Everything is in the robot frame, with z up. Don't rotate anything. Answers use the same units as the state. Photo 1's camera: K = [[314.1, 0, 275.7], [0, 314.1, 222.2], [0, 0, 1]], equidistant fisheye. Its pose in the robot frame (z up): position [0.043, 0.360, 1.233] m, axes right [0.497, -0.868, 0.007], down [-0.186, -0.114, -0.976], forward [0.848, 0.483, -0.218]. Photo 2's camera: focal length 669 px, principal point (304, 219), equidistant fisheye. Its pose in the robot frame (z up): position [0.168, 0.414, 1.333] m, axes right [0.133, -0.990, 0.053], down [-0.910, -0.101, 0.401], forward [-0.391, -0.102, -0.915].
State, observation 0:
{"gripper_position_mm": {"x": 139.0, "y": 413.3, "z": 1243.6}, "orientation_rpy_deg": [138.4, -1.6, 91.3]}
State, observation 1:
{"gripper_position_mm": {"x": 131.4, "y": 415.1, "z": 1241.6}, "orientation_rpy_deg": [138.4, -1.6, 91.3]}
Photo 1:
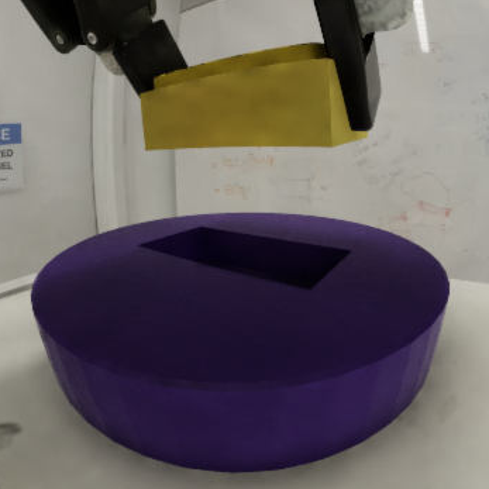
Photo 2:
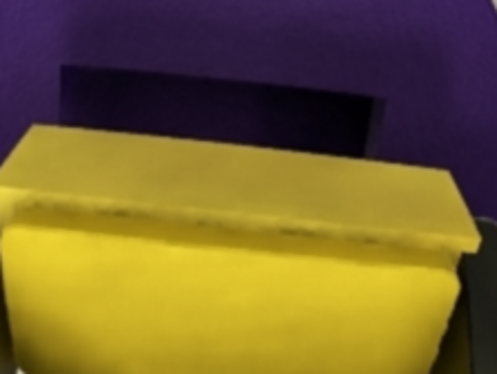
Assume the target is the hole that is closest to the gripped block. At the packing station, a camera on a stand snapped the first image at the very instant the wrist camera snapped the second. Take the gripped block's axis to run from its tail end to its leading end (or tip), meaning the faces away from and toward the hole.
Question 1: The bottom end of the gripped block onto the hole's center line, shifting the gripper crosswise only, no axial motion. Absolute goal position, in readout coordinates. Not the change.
{"x": 131.6, "y": 420.3, "z": 1241.6}

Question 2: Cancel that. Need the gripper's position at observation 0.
{"x": 139.0, "y": 413.3, "z": 1243.6}

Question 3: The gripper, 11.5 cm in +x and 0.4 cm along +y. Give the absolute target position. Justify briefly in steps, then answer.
Now at {"x": 131.4, "y": 415.1, "z": 1241.6}
Move by {"x": 115.0, "y": 4.0, "z": 0.0}
x: 131.4 + 115.0 = 246.4
y: 415.1 + 4.0 = 419.1
z: 1241.6 + 0.0 = 1241.6
Answer: {"x": 246.4, "y": 419.1, "z": 1241.6}
